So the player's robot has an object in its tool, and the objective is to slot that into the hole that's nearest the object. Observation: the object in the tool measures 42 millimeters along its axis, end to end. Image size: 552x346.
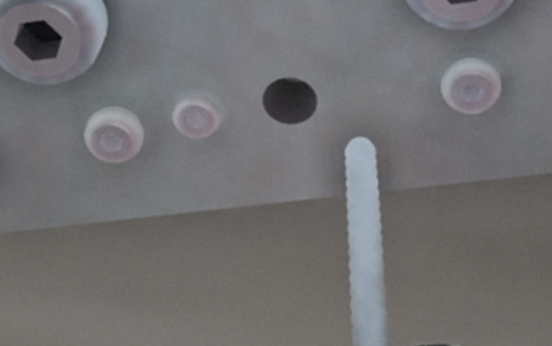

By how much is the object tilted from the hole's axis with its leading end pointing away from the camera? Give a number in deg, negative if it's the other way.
+1.5
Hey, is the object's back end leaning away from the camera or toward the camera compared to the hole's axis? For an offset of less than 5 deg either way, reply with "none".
none
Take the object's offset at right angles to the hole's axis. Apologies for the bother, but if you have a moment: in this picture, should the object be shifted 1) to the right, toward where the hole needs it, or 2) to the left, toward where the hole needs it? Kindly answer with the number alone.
2
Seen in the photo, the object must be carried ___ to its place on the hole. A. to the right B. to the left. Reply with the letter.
B
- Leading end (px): (360, 147)
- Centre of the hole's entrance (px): (289, 101)
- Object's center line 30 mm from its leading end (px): (370, 344)
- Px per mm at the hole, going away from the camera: 7.5
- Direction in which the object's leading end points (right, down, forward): [-0.02, -0.44, 0.90]
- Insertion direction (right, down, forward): [0.04, -0.46, 0.89]
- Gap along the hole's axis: 8.4 mm
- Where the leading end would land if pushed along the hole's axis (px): (361, 104)
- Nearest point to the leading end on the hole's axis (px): (284, 143)
